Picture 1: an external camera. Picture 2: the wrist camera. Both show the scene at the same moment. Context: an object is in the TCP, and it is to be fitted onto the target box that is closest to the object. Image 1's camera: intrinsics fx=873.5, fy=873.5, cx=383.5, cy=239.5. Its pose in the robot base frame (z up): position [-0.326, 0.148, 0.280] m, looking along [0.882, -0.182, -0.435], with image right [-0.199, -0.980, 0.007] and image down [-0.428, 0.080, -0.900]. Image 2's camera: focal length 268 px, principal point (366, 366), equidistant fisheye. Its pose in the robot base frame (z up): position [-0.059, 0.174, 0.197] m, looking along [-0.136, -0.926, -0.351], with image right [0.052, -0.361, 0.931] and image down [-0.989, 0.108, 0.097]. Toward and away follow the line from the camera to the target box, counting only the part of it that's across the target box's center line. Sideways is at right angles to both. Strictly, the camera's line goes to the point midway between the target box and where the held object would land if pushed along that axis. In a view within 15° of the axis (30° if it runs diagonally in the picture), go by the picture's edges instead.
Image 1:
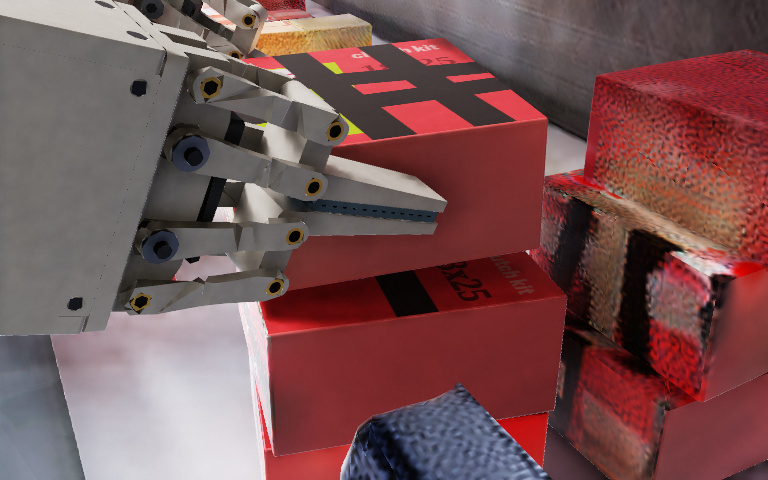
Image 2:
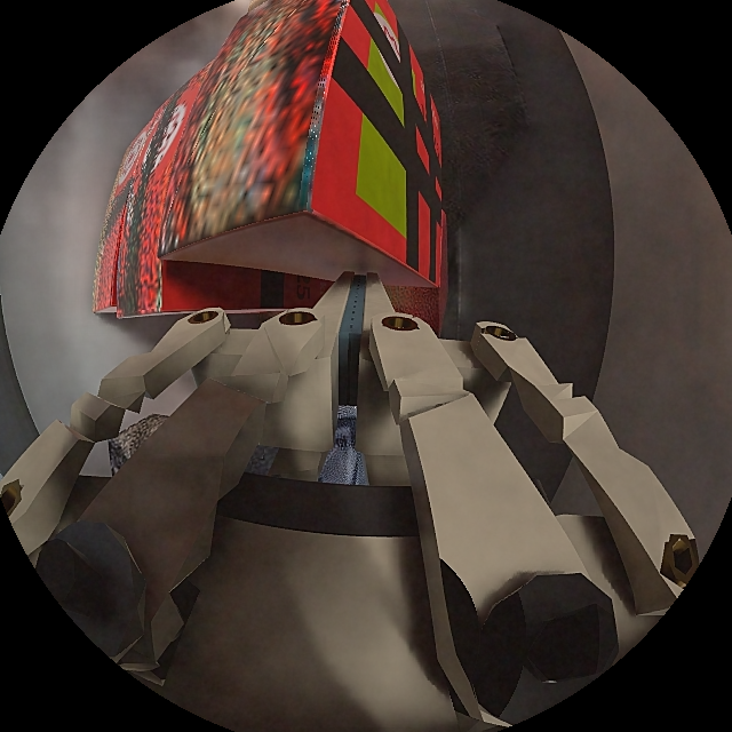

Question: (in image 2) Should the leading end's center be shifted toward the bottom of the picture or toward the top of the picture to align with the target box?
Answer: down
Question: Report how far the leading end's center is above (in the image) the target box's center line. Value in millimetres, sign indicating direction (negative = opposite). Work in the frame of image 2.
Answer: 16.5
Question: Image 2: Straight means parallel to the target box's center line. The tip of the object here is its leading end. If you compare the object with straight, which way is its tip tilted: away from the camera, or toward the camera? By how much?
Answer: Away from the camera, 3 degrees
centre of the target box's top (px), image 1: (383, 248)
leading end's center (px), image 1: (360, 209)
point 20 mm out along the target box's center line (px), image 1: (384, 205)
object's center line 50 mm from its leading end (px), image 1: (355, 101)
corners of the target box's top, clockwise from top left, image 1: (230, 208), (467, 185), (569, 295), (265, 336)
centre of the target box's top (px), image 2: (282, 194)
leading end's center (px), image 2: (298, 156)
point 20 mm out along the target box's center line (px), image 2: (316, 185)
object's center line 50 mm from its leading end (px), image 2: (401, 133)
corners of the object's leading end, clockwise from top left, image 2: (239, 18), (360, 130), (348, 284), (155, 259)
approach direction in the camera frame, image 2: [-0.93, -0.10, 0.35]
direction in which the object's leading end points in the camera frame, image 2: [-0.91, -0.14, 0.39]
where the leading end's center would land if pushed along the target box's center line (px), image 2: (277, 163)
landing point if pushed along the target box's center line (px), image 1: (360, 234)
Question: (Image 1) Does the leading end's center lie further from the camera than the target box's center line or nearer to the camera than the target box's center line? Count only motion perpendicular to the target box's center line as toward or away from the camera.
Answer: further
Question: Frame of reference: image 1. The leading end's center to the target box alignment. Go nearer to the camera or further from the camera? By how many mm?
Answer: nearer, 13.6 mm
